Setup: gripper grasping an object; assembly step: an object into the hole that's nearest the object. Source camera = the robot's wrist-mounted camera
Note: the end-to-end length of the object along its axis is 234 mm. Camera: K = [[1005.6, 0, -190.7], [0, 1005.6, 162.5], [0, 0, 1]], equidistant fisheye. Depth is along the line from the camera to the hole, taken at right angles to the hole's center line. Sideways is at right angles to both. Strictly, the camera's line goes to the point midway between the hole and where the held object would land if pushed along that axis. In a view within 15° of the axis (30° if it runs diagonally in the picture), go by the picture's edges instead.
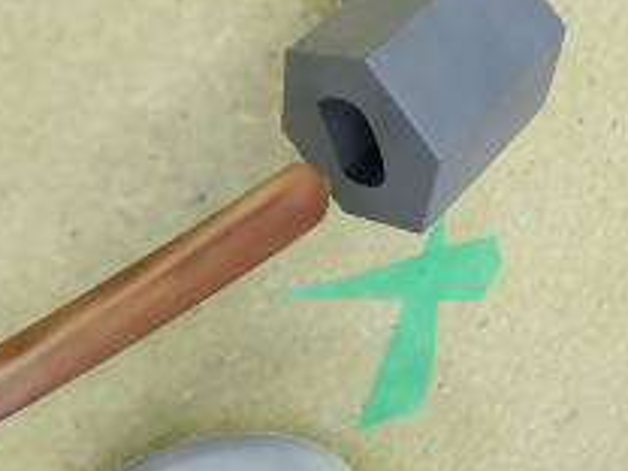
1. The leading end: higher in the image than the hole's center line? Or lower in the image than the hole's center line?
lower

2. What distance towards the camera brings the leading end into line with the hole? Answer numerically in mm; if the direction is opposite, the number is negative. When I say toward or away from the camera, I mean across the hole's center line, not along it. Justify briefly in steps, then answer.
Leading end at (326, 179), hole at (354, 143)
Gap along the axis ≈ 6.1 mm
Pushed straight in, it lands at (349, 159)
Its miss has a component of 13.6 px further from the camera
Scale that way ≈ 3.29 px/mm
Offset = 13.6 / 3.29 = 4.1 mm
Answer: 4.1

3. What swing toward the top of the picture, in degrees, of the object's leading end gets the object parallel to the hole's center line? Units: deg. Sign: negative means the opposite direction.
7

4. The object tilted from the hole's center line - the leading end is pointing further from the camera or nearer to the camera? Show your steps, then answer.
If it were straight, the object would be seen about 59° from end-on
It's seen about 67° from end-on
Its rear end leans 67 - 59 = 8° further from the camera, so its leading end points nearer to the camera
Answer: nearer

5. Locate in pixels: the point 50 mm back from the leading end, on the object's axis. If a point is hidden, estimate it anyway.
(71, 343)

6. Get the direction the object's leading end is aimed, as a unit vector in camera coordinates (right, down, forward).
[0.86, -0.50, -0.03]

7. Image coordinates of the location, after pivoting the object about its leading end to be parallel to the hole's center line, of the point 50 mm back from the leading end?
(98, 369)
